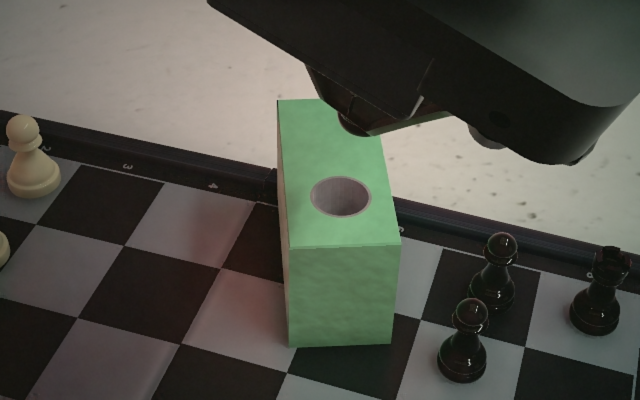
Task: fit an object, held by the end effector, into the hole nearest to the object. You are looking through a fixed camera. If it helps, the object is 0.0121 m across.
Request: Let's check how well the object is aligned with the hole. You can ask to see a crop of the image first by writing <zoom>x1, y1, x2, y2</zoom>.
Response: <zoom>280, 70, 510, 300</zoom>
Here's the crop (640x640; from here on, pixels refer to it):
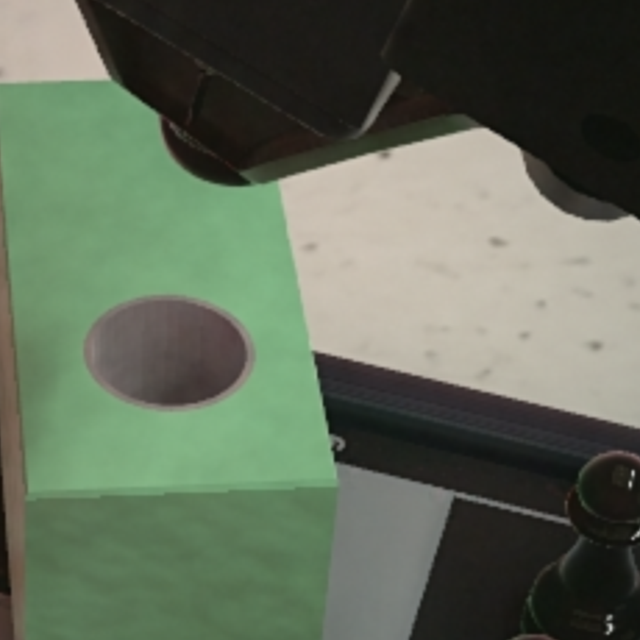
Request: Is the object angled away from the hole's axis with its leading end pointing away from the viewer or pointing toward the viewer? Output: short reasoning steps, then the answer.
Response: Leading end at [238, 126]
10 mm back along its center line: [236, 46]
If it were straight, that would be at [245, 22]
The difference has a component of 20.8 px toward the viewer
At about 7.89 px/mm, that's 20.8 / 7.89 = 2.6 mm
Its back end leans asin(2.6 / 10) = 15° that way, so its leading end points away from the viewer
Answer: Away
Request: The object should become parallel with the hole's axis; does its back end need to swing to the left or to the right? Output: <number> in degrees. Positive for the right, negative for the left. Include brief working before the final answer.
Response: Leading end at [238, 126]
10 mm back along its center line: [236, 46]
If it were straight, that would be at [245, 22]
The difference has a component of 7.8 px to the left
At about 13.29 px/mm, that's 7.8 / 13.29 = 0.6 mm
Its back end leans asin(0.6 / 10) = 3° that way, so its leading end points to the right
Answer: 3
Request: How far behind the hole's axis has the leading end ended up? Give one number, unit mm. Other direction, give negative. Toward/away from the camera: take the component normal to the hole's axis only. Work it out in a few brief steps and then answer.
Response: Leading end at [238, 126], hole at [169, 351]
Gap along the axis ≈ 26.9 mm
Pushed straight in, it lands at [221, 377]
Its miss has a component of 22.8 px toward the viewer
Scale that way ≈ 8.02 px/mm
Offset = 22.8 / 8.02 = 2.8 mm
Answer: -2.8
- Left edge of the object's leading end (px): [160, 124]
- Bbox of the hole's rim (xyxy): [92, 300, 246, 405]
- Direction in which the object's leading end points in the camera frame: [0.05, 0.53, 0.85]
